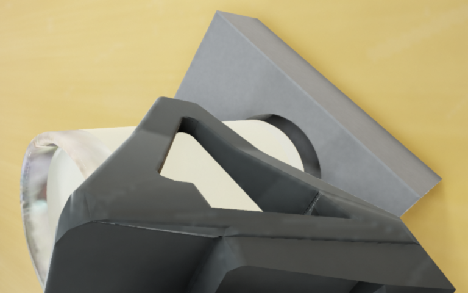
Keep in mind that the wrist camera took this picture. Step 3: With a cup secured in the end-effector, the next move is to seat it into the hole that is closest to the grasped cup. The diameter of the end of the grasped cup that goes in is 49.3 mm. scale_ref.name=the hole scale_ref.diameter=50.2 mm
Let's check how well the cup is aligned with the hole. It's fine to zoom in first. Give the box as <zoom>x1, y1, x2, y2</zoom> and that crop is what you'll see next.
<zoom>160, 50, 360, 250</zoom>
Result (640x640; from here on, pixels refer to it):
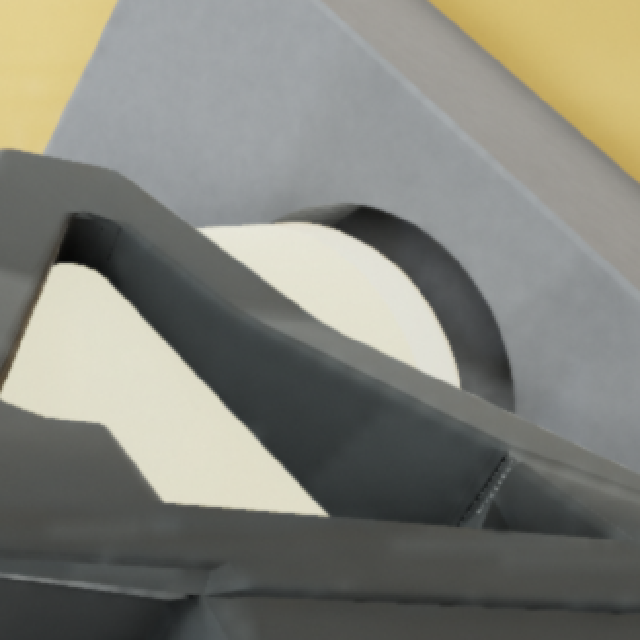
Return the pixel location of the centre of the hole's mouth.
(344, 390)
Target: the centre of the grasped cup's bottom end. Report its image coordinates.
(319, 398)
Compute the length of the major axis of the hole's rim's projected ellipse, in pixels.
377 px
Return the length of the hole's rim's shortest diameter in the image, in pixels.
301 px
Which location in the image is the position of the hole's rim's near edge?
(503, 339)
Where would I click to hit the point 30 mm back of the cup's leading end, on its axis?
(158, 446)
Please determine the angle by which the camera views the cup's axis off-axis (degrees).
40.7°
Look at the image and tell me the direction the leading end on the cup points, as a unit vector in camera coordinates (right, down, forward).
[0.67, -0.13, 0.73]
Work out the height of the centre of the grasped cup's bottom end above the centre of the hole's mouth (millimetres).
2 mm
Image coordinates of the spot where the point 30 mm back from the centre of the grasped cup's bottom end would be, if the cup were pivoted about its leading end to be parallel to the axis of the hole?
(167, 446)
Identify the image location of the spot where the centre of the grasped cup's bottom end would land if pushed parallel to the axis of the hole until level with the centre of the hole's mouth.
(328, 395)
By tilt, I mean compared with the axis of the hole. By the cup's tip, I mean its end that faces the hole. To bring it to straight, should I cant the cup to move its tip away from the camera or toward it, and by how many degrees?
Tip away from the camera, 2.7°
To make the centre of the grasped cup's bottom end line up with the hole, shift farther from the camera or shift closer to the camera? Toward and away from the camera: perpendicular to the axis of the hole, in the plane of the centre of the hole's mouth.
closer
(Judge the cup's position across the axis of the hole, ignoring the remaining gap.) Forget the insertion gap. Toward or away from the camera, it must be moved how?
Toward the camera
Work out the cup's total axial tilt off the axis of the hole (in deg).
2.7°
